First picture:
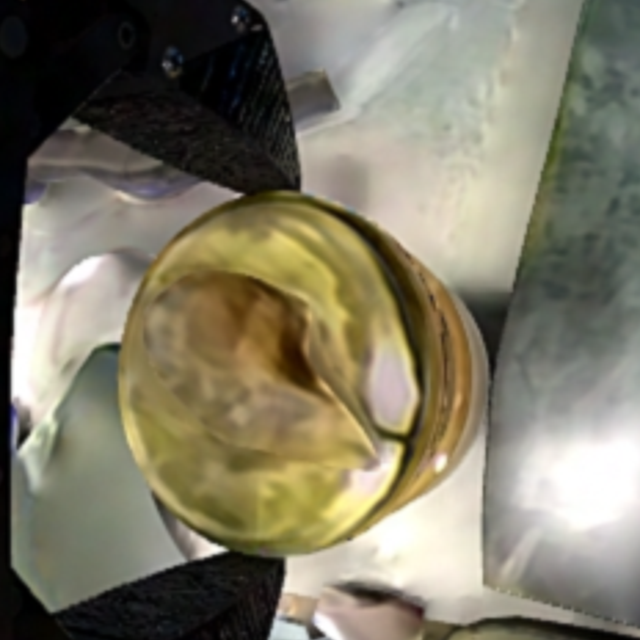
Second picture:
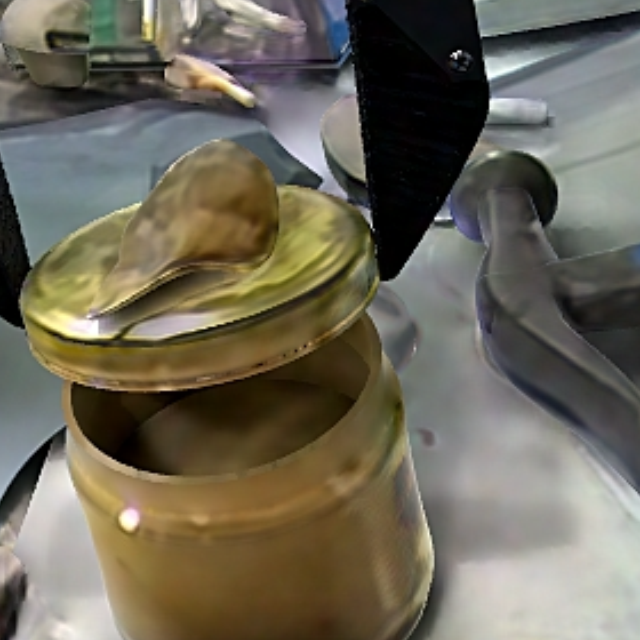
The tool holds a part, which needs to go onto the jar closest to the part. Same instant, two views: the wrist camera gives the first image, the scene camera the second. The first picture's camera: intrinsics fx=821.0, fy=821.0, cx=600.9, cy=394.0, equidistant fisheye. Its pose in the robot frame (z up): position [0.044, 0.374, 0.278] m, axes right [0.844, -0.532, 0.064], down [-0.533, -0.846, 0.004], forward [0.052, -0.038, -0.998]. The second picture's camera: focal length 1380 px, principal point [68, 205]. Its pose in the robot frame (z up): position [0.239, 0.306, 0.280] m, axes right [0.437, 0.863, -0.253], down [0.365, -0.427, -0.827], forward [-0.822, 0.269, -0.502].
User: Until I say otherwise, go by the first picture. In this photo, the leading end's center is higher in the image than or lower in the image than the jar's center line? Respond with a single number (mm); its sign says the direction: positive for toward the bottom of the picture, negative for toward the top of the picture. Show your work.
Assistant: Leading end at [278, 374], jar at [305, 376]
Gap along the axis ≈ 21.3 mm
Pushed straight on, it lands at [304, 376]
Its miss has a component of 0.3 px toward the top of the picture
Scale that way ≈ 3.86 px/mm
Offset = 0.3 / 3.86 = 0.1 mm
Answer: -0.1
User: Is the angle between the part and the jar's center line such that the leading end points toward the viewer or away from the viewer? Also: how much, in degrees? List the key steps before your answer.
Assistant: If it were straight, the part would be seen about 19° from end-on
It's seen about 28° from end-on
Its back end leans 28 - 19 = 9° away from the viewer, so its leading end points toward the viewer
Answer: 9 deg toward
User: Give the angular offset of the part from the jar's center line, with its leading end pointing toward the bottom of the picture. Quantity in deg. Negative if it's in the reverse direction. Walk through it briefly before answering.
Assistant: Leading end at [278, 374]
30 mm back along its center line: [211, 370]
If it were straight, that would be at [231, 371]
The difference has a component of 0.1 px toward the bottom of the picture
At about 5.0 px/mm, that's 0.1 / 5.0 = 0.0 mm
Its back end leans asin(0.0 / 30) = 0° that way
Answer: 0
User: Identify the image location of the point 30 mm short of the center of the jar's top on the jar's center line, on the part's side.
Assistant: [267, 374]
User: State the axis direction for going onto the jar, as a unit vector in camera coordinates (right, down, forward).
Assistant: [-0.06, 0.00, 1.00]
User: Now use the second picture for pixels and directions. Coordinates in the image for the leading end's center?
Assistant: [199, 295]
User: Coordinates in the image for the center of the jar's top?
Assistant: [217, 365]
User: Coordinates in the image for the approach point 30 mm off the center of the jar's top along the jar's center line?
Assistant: [191, 266]
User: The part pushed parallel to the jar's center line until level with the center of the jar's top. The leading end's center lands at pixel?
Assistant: [217, 365]
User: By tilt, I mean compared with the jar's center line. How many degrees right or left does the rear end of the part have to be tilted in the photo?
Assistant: 2° left.
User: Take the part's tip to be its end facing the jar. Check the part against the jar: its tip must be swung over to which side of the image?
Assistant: Right
